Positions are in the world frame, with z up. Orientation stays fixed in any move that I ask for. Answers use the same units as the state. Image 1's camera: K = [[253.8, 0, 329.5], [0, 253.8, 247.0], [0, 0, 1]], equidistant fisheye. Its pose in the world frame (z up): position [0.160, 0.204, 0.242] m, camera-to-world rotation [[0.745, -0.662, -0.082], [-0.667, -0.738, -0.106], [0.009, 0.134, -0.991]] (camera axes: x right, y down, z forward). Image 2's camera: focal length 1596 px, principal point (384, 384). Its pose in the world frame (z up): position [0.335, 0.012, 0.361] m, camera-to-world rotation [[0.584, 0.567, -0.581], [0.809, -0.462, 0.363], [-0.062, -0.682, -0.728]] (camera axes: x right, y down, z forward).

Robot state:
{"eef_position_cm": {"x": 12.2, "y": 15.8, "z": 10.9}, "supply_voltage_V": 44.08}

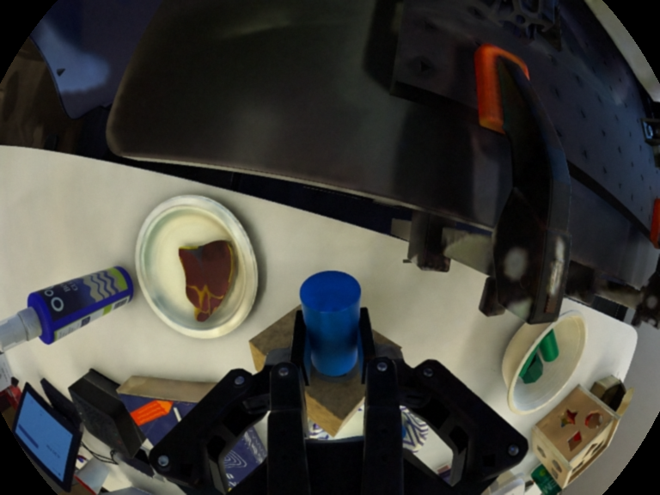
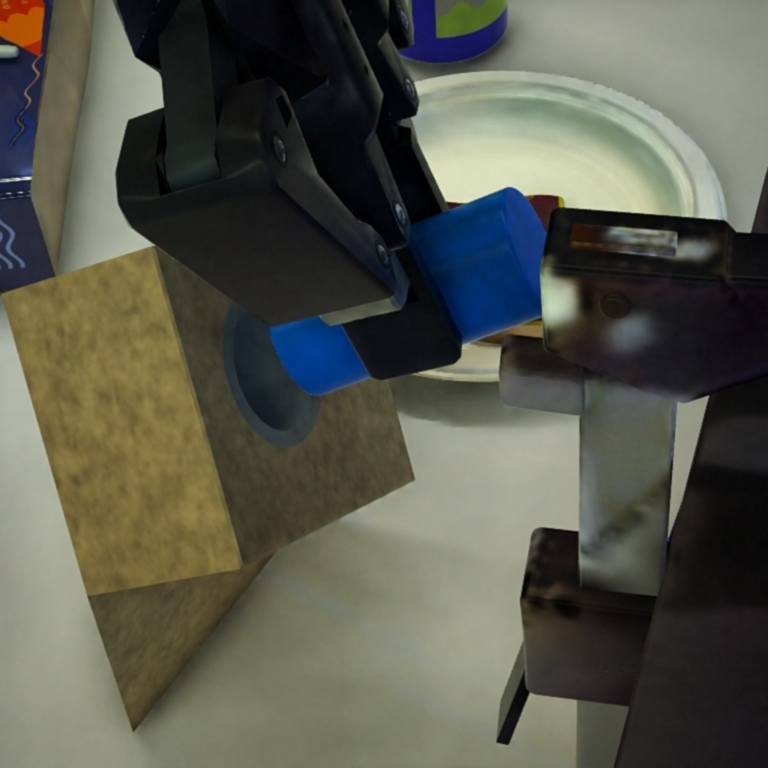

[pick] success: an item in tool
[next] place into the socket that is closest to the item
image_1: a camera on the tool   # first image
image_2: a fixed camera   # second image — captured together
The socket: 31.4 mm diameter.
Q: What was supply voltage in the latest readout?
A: 44.08 V
